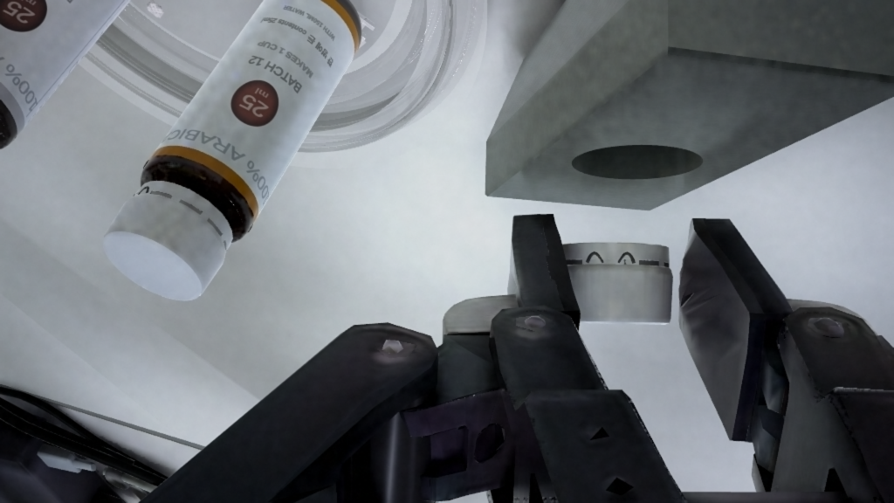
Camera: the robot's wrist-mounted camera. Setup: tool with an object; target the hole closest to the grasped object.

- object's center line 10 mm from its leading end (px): (609,303)
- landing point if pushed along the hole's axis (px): (609,162)

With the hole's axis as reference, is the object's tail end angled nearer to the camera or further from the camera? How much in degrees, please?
further, 6.0°
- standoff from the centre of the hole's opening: 15 mm
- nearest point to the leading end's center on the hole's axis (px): (636,247)
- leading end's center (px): (609,246)
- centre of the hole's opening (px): (636,163)
